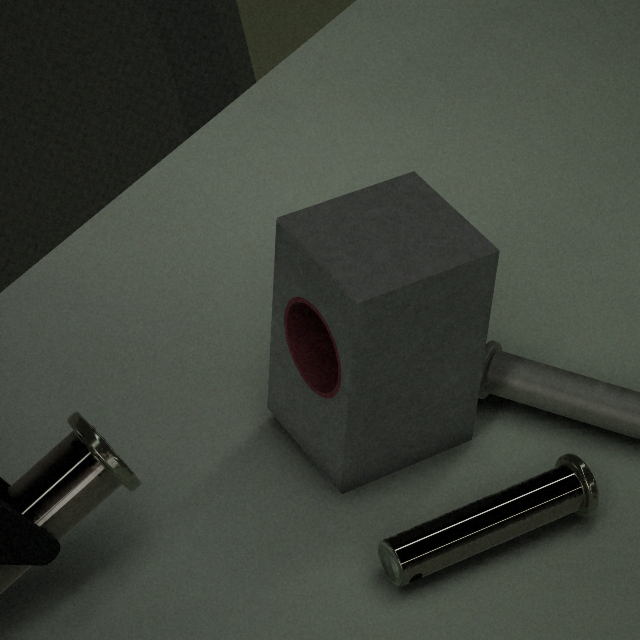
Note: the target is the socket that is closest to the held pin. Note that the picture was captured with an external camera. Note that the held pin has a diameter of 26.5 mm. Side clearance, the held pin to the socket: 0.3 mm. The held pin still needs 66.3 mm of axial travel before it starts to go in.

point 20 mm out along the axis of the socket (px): [251, 370]
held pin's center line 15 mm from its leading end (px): [67, 484]
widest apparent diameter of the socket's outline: 96 px
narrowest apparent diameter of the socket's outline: 41 px

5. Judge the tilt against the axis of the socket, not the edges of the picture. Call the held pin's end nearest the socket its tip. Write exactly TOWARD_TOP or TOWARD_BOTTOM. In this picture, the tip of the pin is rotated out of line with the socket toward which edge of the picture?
TOWARD_TOP

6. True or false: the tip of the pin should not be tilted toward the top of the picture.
True

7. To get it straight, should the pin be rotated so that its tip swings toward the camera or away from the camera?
Away from the camera

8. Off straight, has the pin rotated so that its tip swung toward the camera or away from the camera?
Toward the camera
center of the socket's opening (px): [312, 347]
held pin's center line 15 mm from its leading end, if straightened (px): [59, 465]
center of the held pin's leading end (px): [110, 446]
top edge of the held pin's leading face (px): [77, 409]
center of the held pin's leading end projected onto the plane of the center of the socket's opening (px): [319, 365]

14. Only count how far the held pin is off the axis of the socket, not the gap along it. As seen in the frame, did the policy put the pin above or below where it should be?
Below
